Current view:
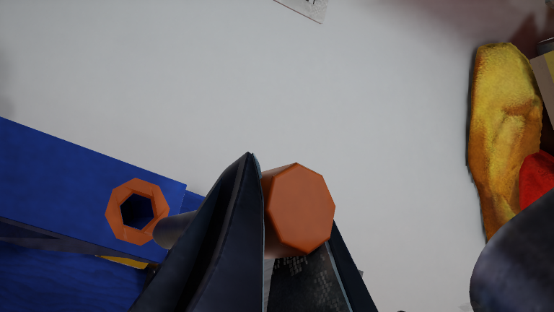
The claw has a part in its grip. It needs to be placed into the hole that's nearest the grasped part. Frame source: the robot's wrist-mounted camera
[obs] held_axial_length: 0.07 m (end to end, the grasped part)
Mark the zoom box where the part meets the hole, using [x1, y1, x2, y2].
[40, 142, 210, 312]
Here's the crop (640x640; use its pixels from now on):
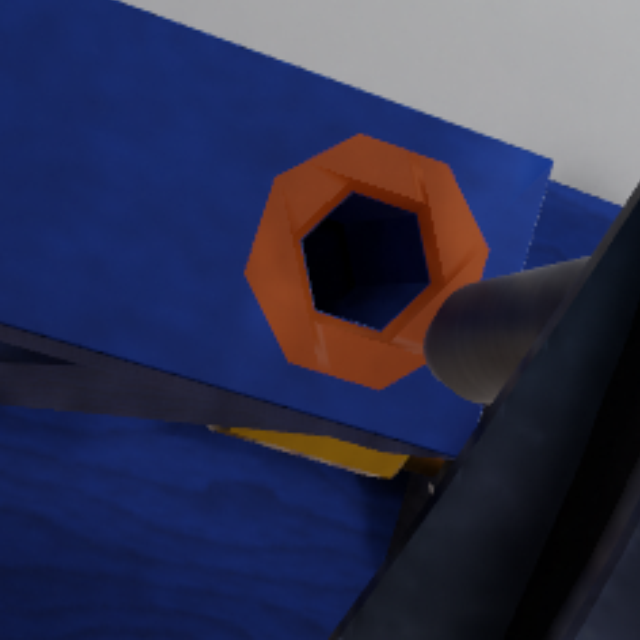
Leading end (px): x=457, y=347
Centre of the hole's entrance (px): x=370, y=261
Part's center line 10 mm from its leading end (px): x=516, y=336
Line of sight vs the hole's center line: 20°
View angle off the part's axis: 28°
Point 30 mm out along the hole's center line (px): x=498, y=251
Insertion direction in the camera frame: [-0.53, 0.10, 0.84]
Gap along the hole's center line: 26.1 mm
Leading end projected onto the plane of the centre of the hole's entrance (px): x=349, y=347
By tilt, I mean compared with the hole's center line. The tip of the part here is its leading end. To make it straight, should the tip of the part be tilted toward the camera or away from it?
The tip should be tilted 6° away from the camera.
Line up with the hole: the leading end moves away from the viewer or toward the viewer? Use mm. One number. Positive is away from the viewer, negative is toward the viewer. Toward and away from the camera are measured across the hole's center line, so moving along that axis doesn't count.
+2.1
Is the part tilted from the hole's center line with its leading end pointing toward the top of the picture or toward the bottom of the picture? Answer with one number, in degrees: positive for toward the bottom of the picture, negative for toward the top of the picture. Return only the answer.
+5
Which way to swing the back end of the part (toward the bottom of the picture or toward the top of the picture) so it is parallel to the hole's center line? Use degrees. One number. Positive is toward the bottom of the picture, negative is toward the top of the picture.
+5
